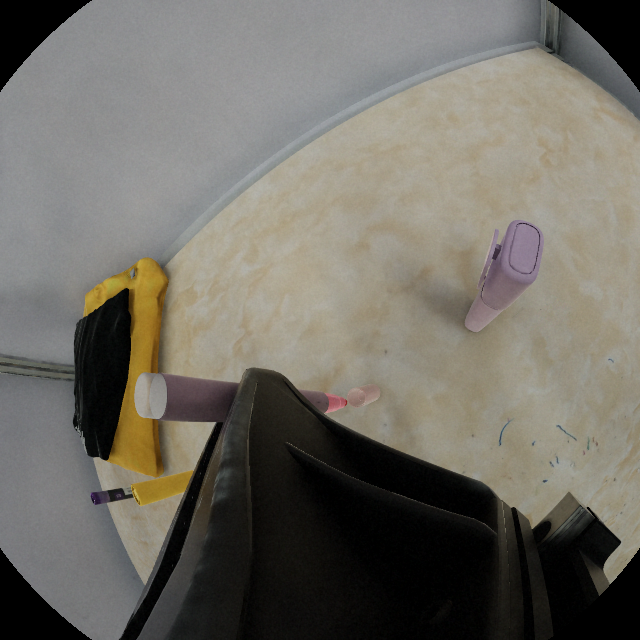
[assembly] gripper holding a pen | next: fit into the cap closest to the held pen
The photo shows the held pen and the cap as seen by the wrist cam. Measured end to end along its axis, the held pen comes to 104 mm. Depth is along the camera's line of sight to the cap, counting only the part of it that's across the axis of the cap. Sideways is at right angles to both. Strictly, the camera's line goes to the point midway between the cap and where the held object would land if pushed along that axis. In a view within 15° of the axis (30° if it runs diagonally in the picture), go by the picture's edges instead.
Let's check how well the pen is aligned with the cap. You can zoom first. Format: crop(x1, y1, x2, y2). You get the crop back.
crop(290, 340, 390, 440)
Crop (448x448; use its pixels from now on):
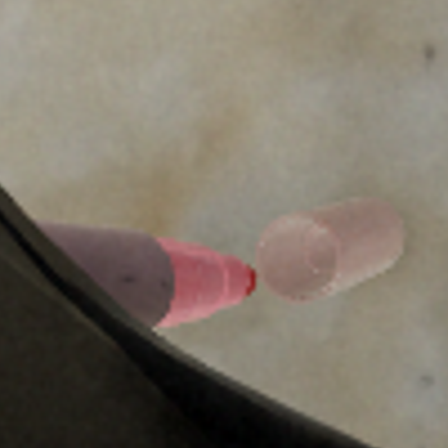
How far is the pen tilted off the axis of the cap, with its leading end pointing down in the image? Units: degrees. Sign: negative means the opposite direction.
7
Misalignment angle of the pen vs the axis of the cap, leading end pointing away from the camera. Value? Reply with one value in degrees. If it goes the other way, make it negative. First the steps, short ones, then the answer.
If it were straight, the pen would be seen about 20° from end-on
It's seen about 27° from end-on
Its tail end leans 27 - 20 = 7° away from the camera, so its leading end points toward the camera
Answer: -7
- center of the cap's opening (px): [298, 258]
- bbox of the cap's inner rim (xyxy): [260, 219, 336, 298]
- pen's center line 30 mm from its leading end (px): [106, 284]
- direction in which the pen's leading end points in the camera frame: [0.54, 0.24, 0.81]
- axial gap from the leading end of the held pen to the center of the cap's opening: 23.0 mm
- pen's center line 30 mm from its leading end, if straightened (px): [148, 313]
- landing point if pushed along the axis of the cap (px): [303, 261]
